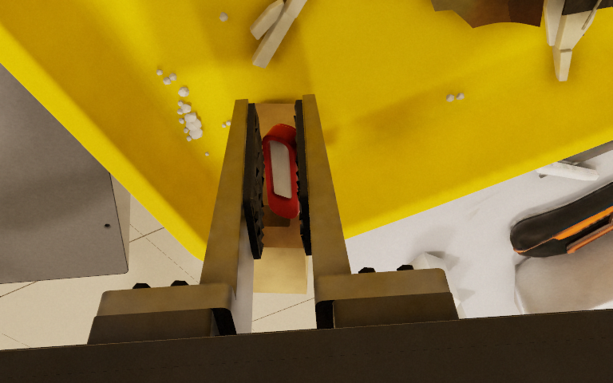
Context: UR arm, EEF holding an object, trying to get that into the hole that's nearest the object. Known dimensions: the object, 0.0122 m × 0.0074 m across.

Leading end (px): (287, 211)
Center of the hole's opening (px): (270, 215)
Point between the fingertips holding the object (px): (278, 130)
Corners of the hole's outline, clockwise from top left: (252, 204), (291, 205), (289, 227), (249, 226)
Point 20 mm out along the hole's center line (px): (266, 179)
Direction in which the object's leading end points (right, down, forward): [0.03, 0.70, 0.71]
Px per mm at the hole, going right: 2.7
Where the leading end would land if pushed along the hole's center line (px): (287, 215)

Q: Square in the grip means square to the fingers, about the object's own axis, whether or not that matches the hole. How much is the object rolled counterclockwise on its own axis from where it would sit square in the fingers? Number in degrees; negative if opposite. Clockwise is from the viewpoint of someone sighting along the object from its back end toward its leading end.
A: -27

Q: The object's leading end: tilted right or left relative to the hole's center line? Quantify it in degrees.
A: 0 deg

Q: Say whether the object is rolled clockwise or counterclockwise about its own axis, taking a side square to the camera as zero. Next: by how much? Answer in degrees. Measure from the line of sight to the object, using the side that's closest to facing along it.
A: 29 deg clockwise

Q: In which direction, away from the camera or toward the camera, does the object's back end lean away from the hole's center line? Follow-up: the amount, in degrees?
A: 3 deg away

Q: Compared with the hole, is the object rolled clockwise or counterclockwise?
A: Clockwise

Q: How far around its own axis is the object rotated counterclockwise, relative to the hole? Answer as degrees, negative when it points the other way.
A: -22
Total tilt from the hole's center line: 3 deg
